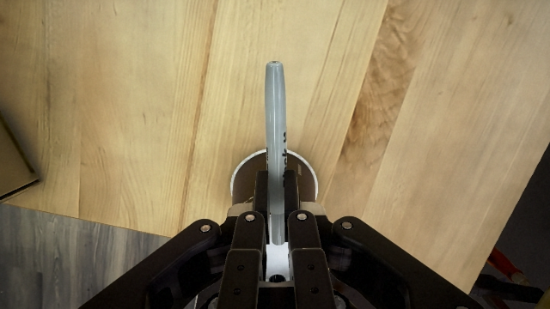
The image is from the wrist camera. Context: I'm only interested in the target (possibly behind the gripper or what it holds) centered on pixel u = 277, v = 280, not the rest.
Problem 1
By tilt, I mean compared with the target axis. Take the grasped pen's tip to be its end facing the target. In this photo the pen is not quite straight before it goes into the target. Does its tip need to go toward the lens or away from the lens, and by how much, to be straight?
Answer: Toward the lens, 11°
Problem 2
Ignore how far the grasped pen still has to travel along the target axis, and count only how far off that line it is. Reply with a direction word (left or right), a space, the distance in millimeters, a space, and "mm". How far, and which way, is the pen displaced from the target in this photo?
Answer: right 2 mm
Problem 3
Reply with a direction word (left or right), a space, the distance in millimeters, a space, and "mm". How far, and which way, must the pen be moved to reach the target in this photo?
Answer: left 2 mm
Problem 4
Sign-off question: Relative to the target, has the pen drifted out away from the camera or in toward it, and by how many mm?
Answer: In toward the camera, 4 mm
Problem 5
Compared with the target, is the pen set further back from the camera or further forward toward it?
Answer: Further forward
